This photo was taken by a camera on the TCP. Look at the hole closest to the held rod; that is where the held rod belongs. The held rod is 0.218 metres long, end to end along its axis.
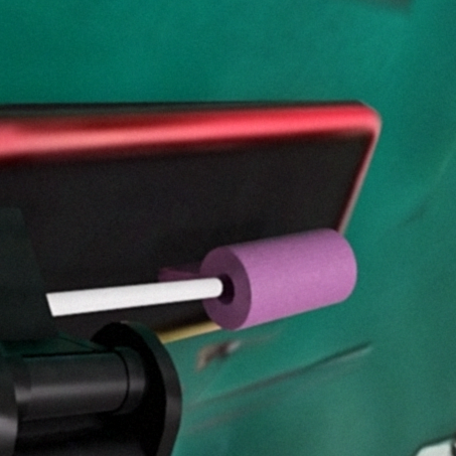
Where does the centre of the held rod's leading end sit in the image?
(217, 287)

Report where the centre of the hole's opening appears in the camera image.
(224, 289)

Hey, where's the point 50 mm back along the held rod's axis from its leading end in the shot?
(68, 302)

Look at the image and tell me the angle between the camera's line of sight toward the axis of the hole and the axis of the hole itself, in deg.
51°

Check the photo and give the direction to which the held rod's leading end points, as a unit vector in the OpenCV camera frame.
[0.63, 0.12, 0.77]

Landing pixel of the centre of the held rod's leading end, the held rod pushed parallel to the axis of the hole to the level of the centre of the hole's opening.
(223, 285)

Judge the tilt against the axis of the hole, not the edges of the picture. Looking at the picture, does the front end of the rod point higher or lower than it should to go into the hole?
lower

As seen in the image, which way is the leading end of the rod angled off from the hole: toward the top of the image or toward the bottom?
bottom

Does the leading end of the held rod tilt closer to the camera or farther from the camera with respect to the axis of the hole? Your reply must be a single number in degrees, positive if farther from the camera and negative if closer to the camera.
10

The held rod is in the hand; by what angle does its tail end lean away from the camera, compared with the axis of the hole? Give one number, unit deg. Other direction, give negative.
-10

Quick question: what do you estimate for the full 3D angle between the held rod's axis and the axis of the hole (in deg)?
11°
